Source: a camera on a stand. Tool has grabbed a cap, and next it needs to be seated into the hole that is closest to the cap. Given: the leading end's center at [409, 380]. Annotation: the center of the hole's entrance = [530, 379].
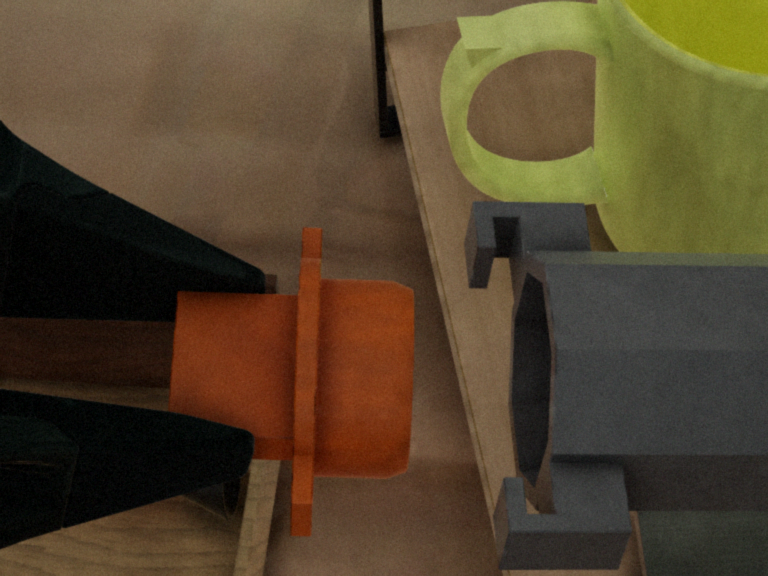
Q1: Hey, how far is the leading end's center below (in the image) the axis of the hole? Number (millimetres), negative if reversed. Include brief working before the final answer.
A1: Leading end at [409, 380], hole at [530, 379]
Gap along the axis ≈ 23.8 mm
Pushed straight in, it lands at [530, 381]
Its miss has a component of 2.3 px down in the image
Scale that way ≈ 5.13 px/mm
Offset = 2.3 / 5.13 = 0.4 mm
Answer: 0.4
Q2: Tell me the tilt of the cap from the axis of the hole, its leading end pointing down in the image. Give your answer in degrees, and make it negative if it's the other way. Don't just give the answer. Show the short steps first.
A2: Leading end at [409, 380]
30 mm back along its center line: [255, 375]
If it were straight, that would be at [255, 379]
The difference has a component of 3.9 px up in the image
At about 5.18 px/mm, that's 3.9 / 5.18 = 0.8 mm
Its rear end leans asin(0.8 / 30) = 2° that way, so its leading end points down in the image
Answer: 2
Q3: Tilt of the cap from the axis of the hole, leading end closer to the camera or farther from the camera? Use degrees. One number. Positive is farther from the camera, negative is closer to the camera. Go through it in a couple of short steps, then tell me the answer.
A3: If it were straight, the cap would be seen about 82° from end-on
It's seen about 88° from end-on
Its rear end leans 88 - 82 = 6° farther from the camera, so its leading end points closer to the camera
Answer: -6
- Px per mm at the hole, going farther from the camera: 0.9
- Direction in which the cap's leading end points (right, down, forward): [1.00, 0.03, 0.02]
